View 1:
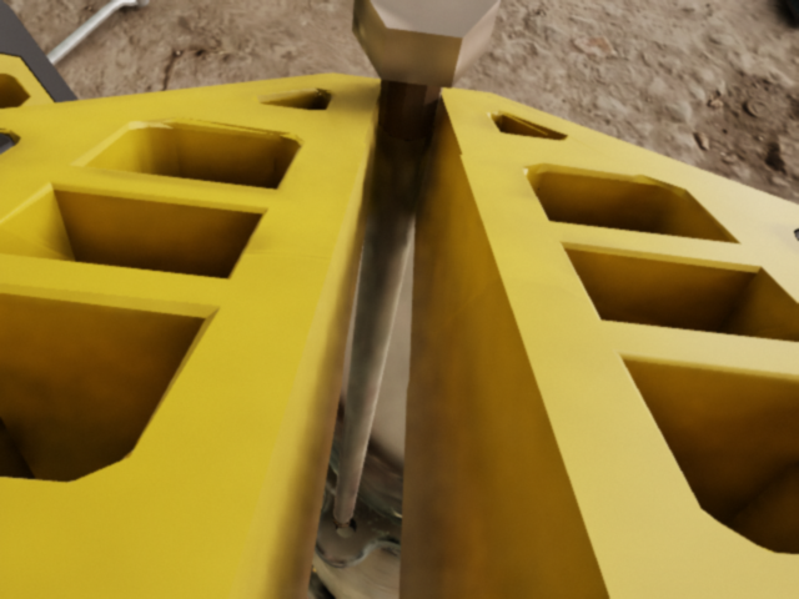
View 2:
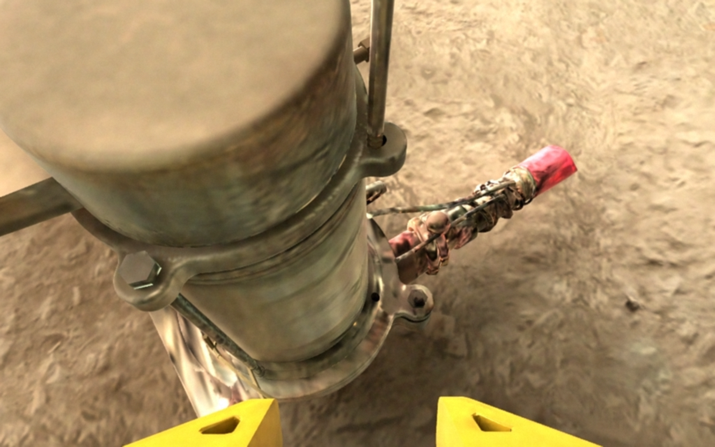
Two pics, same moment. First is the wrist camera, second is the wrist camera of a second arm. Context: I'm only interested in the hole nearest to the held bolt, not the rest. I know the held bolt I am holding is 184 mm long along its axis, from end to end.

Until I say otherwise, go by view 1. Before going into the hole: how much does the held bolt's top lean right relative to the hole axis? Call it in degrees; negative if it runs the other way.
+1

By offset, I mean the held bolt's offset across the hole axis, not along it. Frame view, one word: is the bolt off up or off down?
up

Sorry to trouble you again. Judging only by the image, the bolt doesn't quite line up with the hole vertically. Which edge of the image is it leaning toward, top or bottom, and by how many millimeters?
Top, 2.0 mm

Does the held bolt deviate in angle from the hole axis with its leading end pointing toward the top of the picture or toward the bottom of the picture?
up

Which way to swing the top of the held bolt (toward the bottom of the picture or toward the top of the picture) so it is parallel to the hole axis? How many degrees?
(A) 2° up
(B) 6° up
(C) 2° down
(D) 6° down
A
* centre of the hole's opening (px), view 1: [346, 526]
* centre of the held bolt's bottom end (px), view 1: [342, 519]
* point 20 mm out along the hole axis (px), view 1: [348, 508]
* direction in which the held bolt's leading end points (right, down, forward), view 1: [-0.10, 0.47, 0.88]
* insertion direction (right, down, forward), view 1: [-0.09, 0.50, 0.86]
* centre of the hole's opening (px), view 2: [378, 140]
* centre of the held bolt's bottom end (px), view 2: [374, 144]
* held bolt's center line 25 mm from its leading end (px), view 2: [377, 91]
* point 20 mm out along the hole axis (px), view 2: [378, 100]
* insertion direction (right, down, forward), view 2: [0.03, 0.45, 0.89]
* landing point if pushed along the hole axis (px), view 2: [374, 145]
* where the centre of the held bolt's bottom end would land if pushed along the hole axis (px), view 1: [342, 519]

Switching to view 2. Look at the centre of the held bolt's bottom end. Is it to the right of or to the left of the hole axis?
left

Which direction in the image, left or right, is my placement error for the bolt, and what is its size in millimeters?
Left, 1.2 mm
